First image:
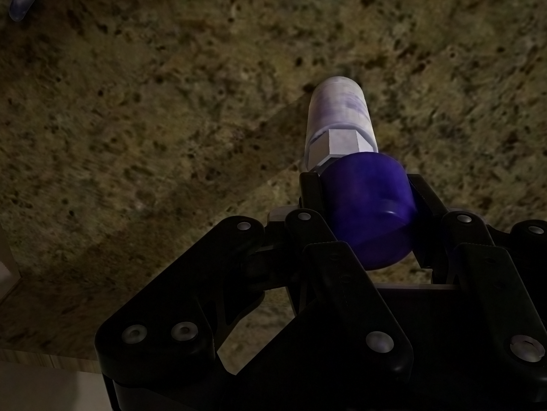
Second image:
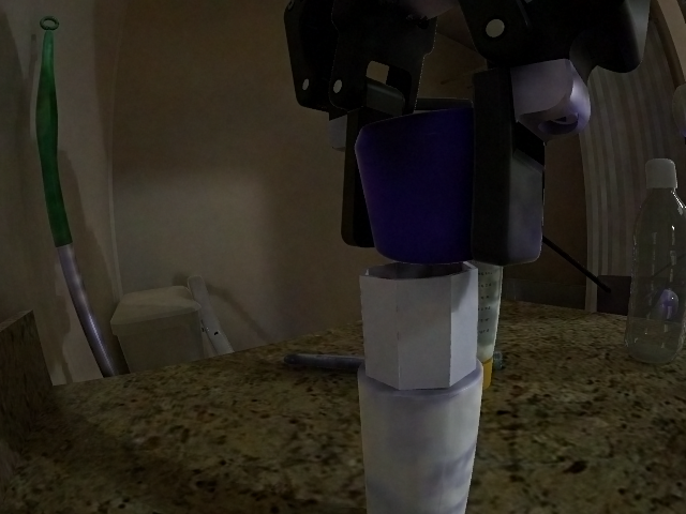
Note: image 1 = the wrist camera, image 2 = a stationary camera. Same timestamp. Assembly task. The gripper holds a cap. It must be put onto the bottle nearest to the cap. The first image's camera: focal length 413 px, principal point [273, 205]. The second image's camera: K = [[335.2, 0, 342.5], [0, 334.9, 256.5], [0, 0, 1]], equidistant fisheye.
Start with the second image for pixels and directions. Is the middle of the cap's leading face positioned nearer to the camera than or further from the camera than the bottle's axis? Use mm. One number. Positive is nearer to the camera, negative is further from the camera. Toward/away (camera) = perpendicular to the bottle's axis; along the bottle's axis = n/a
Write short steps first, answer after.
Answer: The second image: leading end at [446, 240], bottle at [417, 268]
The first image: leading end at [360, 185], bottle at [342, 186]
Let g be the gap along the axis, d the offset away from the second image's camera, and s the offset to the right in the second image
s ≈ 7.8 mm
In the second image it looks 6.5 mm out along the axis: 0.99 g + 0.16 d - 0.01 s = 6.5
In the first image it looks 0.4 mm out along the axis: 0.49 g - 0.75 d - 0.44 s = 0.4
Solving: g = 6.8 mm, d = -0.7 mm
Final answer: 0.7
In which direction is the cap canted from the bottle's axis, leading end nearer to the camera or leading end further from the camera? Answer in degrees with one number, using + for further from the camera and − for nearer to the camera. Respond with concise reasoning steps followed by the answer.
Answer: If it were straight, the cap would be seen about 85° from end-on
It's seen about 72° from end-on
Its back end leans 85 - 72 = 13° nearer to the camera, so its leading end points further from the camera
Final answer: 13
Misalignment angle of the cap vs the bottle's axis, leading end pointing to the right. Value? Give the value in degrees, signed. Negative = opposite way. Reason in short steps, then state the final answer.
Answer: Leading end at [446, 240]
30 mm back along its center line: [428, 120]
If it were straight, that would be at [436, 124]
The difference has a component of 8.3 px to the left
At about 4.03 px/mm, that's 8.3 / 4.03 = 2.1 mm
Its back end leans asin(2.1 / 30) = 4° that way, so its leading end points to the right
Final answer: 4
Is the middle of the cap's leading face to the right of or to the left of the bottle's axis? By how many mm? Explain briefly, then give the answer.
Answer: Leading end at [446, 240], bottle at [417, 268]
Gap along the axis ≈ 6.7 mm
Pushed straight on, it lands at [447, 267]
Its miss has a component of 30.2 px to the right
Scale that way ≈ 3.86 px/mm
Offset = 30.2 / 3.86 = 7.8 mm
Final answer: right, 7.8 mm
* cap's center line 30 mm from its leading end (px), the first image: [372, 243]
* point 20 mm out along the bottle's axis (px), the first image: [344, 211]
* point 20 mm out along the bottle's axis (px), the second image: [412, 190]
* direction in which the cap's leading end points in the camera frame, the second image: [0.20, 0.93, 0.31]
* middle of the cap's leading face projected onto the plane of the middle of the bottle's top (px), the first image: [359, 177]
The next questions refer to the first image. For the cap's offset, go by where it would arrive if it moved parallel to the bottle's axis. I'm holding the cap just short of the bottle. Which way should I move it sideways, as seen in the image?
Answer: Left.
